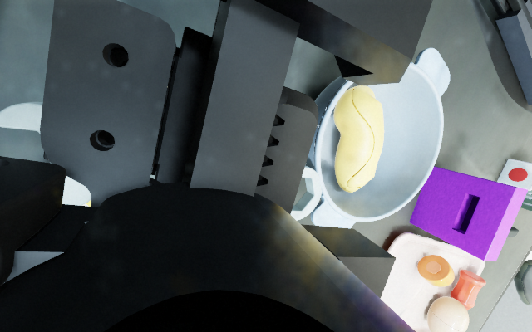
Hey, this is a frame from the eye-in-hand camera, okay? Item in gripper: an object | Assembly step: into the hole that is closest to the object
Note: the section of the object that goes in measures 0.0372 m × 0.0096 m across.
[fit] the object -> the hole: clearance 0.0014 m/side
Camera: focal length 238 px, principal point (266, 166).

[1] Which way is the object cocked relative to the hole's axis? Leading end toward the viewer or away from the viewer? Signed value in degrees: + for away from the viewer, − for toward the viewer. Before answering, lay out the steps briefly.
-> If it were straight, the object would be seen about 54° from end-on
It's seen about 48° from end-on
Its back end leans 54 - 48 = 6° toward the viewer, so its leading end points away from the viewer
So: 6
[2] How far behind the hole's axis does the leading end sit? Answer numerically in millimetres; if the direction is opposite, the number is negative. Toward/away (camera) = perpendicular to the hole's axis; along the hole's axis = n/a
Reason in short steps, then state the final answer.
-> Leading end at (316, 194), hole at (465, 213)
Gap along the axis ≈ 180.8 mm
Pushed straight in, it lands at (463, 213)
Its miss has a component of 1.8 px away from the viewer
Scale that way ≈ 1.16 px/mm
Offset = 1.8 / 1.16 = 1.6 mm
So: 1.6
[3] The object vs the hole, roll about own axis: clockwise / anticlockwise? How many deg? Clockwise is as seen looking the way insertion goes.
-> clockwise, 1°
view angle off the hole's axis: 26°
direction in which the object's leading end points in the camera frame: [0.86, 0.15, 0.49]
